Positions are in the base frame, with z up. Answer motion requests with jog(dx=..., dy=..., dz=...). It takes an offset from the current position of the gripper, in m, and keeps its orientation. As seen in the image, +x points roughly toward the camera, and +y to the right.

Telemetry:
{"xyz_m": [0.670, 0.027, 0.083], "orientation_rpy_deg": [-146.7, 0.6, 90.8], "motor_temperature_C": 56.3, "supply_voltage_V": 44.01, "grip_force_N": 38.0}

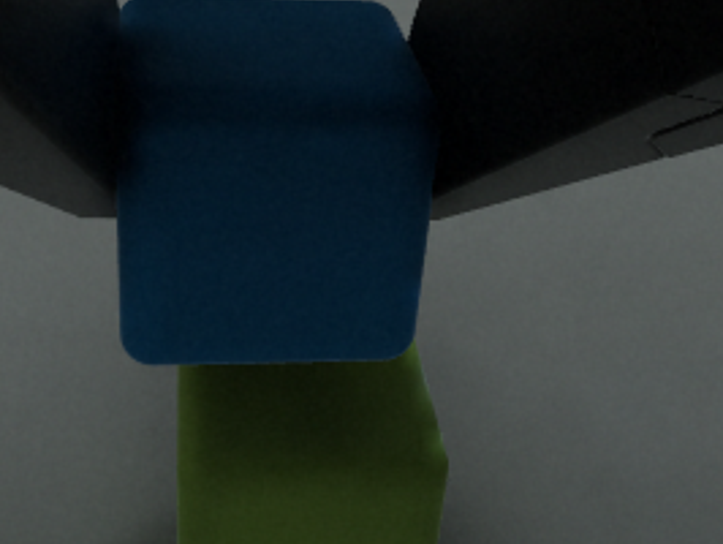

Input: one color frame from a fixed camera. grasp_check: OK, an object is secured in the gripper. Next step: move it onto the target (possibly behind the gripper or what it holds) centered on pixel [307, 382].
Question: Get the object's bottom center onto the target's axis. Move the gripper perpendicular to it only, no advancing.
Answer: jog(dx=-0.001, dy=0.005, dz=0.000)
